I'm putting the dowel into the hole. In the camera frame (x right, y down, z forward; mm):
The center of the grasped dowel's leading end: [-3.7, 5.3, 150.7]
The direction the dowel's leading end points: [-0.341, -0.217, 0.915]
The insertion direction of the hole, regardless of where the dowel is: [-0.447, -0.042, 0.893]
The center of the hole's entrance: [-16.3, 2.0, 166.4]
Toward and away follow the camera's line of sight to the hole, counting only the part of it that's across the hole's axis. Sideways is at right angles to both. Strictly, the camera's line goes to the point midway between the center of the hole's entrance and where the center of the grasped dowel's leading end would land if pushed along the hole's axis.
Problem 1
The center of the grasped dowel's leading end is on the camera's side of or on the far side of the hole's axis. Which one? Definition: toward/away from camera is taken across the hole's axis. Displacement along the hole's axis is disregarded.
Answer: Far side
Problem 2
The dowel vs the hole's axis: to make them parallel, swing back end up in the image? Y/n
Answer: Yes
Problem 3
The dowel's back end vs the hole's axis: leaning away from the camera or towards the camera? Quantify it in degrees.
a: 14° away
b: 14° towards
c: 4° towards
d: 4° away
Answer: c
